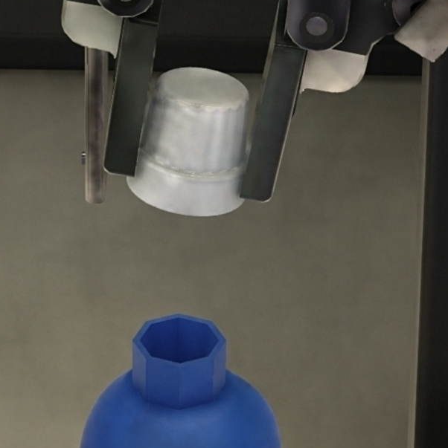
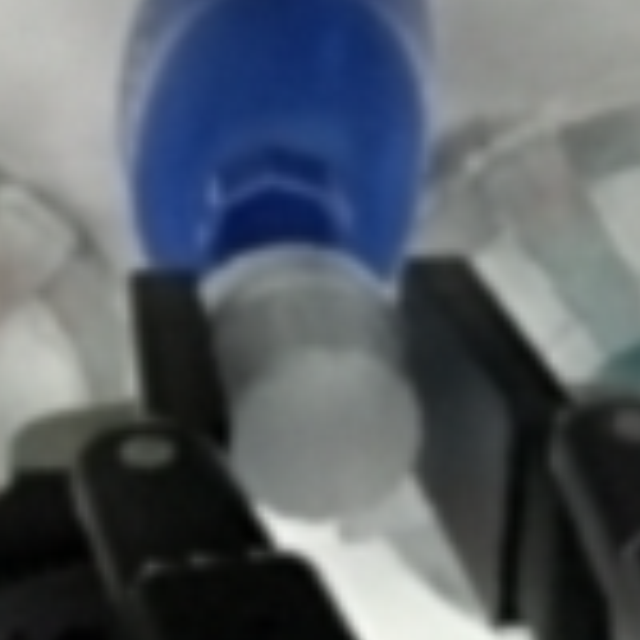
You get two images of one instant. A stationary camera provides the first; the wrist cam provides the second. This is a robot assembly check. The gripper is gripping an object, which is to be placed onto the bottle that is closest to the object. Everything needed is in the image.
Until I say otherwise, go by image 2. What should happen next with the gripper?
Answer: Tilt the object's back end 8.6 deg left and 4.9 deg to the far side, pivoting on its leading end. Move the object 1 mm left and 3 mm to the far side. Then slide it straight on.
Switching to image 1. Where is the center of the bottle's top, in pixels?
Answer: (178, 339)
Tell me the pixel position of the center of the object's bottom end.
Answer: (185, 188)
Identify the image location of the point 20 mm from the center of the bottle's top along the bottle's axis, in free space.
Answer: (179, 260)
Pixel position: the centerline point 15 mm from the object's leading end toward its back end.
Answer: (197, 123)
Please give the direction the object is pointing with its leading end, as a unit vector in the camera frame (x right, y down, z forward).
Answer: [-0.15, 0.87, 0.48]
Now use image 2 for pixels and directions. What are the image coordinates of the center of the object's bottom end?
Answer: (286, 349)
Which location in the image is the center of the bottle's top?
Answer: (275, 244)
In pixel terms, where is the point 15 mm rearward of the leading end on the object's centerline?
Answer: (310, 404)
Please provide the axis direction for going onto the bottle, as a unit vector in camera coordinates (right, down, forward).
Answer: [0.14, -0.41, 0.90]
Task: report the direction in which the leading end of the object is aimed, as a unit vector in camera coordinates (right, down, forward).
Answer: [-0.01, -0.32, 0.95]
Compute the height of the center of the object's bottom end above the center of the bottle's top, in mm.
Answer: 36
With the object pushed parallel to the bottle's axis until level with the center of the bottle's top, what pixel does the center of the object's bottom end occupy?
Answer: (284, 225)
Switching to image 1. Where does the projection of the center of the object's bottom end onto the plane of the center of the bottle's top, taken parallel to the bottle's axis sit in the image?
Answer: (185, 332)
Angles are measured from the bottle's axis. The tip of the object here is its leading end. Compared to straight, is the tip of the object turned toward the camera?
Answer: Yes
